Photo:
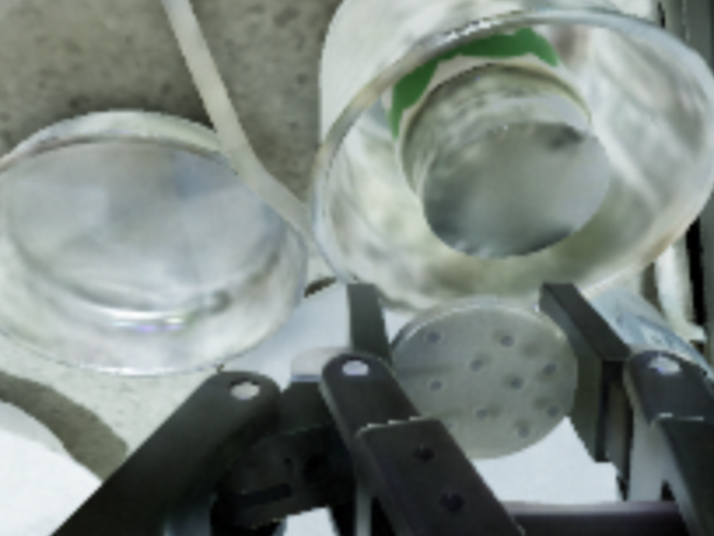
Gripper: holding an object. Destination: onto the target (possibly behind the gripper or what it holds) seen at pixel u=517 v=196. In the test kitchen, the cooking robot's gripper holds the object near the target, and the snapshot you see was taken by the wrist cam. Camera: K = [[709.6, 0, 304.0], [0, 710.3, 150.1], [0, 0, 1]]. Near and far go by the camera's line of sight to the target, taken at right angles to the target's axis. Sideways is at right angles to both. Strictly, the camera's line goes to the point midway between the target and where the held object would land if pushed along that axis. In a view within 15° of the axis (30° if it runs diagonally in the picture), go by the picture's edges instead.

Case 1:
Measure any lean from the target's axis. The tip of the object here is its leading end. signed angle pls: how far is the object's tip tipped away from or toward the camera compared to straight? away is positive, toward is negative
+16°
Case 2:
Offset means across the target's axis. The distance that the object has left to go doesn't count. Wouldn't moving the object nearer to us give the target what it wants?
Yes
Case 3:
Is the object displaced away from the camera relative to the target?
Yes
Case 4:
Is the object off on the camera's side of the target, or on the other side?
the other side
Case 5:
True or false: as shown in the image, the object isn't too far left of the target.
False
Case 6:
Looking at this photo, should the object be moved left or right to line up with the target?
It should be moved right.
